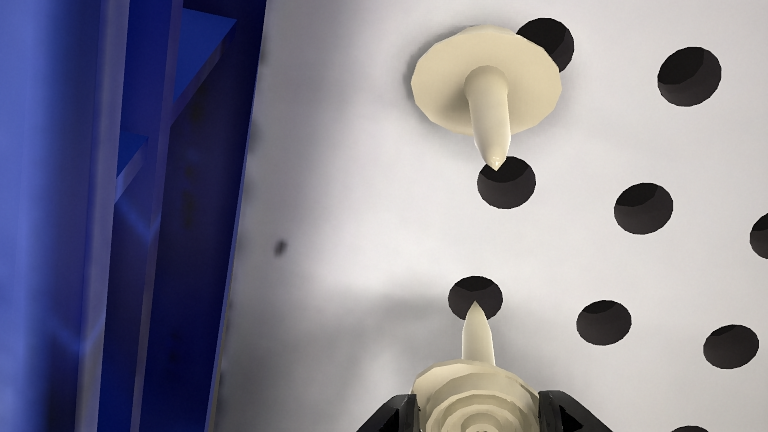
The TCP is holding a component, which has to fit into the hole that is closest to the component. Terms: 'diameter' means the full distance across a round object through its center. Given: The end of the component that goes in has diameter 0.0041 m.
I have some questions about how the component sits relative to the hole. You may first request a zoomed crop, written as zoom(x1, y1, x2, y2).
zoom(380, 242, 570, 432)
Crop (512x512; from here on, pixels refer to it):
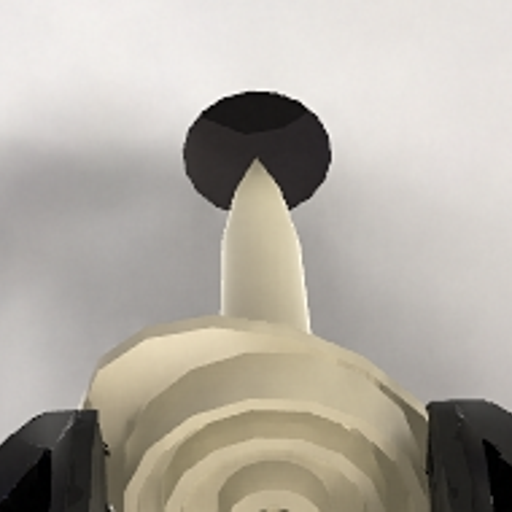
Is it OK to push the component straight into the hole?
Yes. It's lined up and straight, so guide it straight in.
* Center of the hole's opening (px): x=257, y=154
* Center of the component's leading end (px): x=256, y=157
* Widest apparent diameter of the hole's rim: 148 px
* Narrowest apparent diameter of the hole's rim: 125 px
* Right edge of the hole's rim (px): x=332, y=151
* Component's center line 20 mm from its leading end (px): x=264, y=328
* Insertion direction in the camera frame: [0.06, -0.45, 0.89]
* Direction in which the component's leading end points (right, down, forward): [0.06, -0.45, 0.89]
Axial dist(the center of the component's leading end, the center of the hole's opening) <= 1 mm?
Yes
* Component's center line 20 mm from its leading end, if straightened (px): x=265, y=331
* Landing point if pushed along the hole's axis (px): x=255, y=154
